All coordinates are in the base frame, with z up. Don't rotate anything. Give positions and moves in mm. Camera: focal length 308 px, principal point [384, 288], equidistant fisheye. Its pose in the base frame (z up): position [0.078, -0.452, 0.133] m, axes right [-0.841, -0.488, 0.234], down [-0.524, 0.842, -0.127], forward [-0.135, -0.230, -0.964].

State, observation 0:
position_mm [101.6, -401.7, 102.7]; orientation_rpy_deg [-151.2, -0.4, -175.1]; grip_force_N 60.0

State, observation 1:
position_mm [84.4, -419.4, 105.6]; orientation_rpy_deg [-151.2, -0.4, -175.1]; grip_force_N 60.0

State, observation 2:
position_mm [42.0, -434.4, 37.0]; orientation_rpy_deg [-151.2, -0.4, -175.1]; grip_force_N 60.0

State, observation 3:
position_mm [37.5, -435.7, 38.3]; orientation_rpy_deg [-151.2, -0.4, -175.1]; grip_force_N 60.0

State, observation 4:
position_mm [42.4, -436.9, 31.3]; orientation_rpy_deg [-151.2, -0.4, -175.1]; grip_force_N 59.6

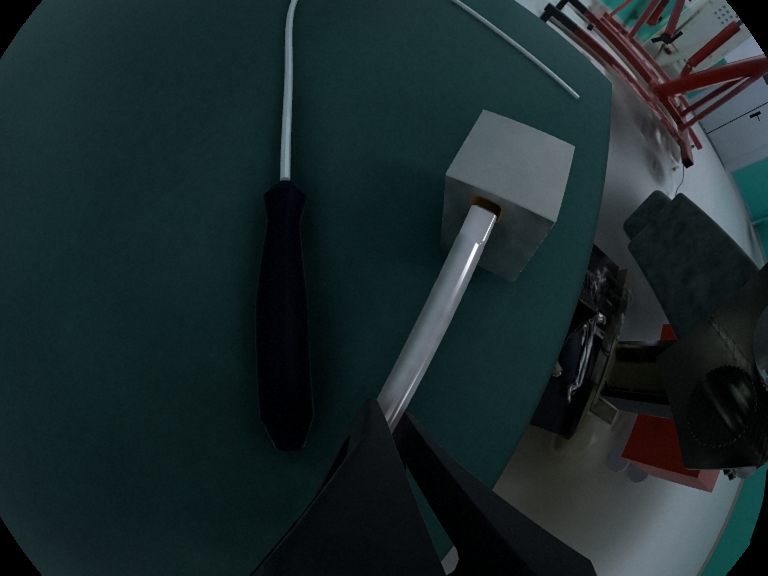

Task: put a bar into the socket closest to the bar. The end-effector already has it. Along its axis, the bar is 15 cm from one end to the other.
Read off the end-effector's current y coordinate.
-436.9

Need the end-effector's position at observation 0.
[101.6, -401.7, 102.7]

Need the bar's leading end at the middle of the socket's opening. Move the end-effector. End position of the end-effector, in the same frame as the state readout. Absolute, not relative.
[42.4, -438.3, 31.8]
